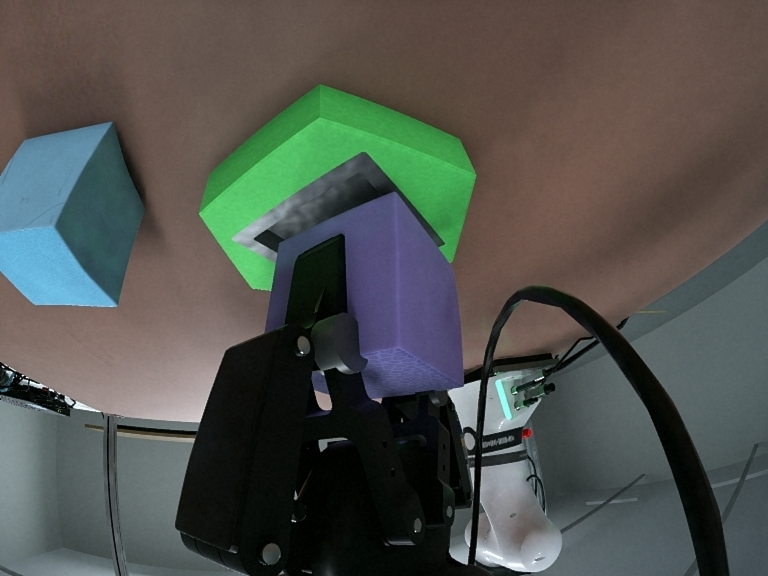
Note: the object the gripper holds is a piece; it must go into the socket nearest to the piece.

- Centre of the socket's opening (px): (343, 239)
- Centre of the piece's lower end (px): (370, 255)
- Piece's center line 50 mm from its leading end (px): (367, 359)
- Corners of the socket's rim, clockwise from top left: (252, 238), (359, 171), (427, 243), (333, 284)
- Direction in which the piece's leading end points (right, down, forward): [0.00, -0.87, 0.50]
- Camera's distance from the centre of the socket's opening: 16.6 cm
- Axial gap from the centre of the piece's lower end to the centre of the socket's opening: 13 mm
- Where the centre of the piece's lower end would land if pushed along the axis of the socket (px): (367, 232)
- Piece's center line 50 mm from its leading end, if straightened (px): (385, 359)
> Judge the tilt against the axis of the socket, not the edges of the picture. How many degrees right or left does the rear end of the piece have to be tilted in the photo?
8° right.
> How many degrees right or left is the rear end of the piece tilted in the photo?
8° left.
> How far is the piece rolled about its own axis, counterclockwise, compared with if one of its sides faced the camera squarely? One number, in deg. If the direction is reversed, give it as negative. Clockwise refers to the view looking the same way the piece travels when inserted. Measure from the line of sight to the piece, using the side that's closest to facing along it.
+33
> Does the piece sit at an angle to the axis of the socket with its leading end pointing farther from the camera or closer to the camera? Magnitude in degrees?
Farther, 2 degrees
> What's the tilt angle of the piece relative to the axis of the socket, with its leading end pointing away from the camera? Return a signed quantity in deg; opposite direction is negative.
+2
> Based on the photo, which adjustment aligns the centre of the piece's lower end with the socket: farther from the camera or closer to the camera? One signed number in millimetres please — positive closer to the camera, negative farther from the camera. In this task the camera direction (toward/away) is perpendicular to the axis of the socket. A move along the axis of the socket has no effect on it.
-4
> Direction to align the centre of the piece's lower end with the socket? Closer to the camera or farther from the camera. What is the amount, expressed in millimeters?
Farther, 4 mm
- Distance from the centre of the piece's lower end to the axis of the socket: 13 mm
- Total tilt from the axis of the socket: 8 degrees
